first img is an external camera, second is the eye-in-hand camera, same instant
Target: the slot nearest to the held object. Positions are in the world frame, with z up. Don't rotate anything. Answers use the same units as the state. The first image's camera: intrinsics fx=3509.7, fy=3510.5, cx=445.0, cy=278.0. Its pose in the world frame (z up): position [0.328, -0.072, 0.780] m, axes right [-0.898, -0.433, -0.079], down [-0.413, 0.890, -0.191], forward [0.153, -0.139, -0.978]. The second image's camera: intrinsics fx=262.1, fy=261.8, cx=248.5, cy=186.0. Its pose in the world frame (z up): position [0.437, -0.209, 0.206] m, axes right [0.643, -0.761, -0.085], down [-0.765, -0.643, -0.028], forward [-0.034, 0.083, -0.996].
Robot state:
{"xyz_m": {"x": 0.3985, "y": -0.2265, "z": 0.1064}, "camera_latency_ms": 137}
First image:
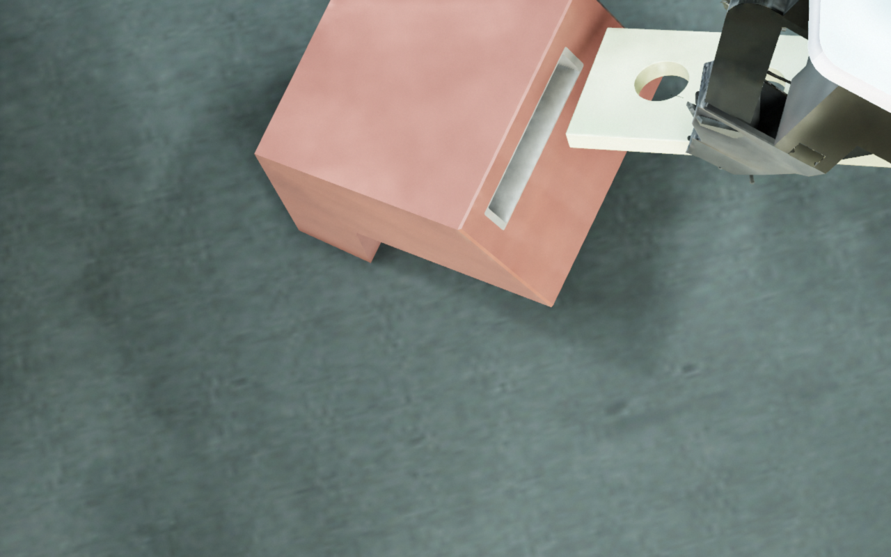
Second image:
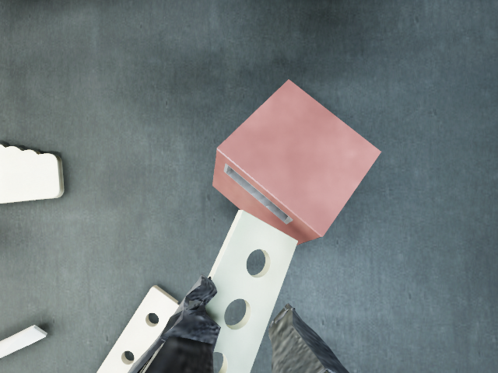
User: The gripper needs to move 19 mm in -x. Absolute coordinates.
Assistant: {"x": 0.3795, "y": -0.2265, "z": 0.1064}
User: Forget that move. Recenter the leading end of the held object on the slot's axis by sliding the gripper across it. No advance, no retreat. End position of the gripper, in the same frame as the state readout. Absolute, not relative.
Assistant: {"x": 0.3970, "y": -0.2137, "z": 0.1027}
